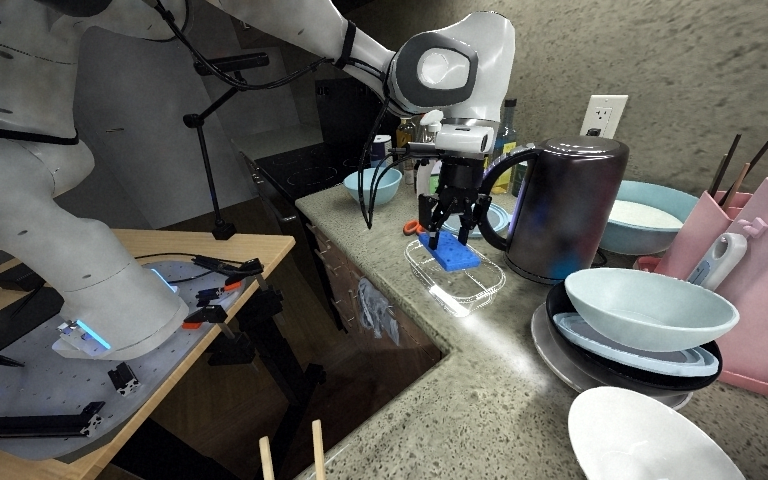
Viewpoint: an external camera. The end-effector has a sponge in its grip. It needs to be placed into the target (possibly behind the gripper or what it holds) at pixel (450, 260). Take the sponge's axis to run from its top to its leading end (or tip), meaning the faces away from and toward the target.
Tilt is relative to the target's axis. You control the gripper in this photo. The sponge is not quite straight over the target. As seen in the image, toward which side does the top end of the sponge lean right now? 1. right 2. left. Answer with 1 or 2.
1

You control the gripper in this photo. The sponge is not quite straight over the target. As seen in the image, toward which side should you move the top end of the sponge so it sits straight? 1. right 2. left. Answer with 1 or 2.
2

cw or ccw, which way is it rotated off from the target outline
cw

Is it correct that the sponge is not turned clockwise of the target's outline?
No

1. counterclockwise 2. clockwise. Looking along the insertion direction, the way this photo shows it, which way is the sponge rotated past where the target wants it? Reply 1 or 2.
2

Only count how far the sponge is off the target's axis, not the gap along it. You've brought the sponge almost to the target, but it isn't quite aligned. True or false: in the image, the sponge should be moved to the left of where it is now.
False

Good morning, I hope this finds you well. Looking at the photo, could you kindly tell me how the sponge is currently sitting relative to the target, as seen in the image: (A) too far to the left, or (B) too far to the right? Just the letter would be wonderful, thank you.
A

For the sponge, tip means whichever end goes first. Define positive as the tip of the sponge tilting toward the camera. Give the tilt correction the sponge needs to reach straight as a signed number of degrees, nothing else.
-6.2

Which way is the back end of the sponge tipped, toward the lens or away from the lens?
Away from the lens

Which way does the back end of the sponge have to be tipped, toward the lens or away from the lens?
Toward the lens

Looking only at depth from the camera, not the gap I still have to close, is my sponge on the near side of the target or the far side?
It's on the far side.
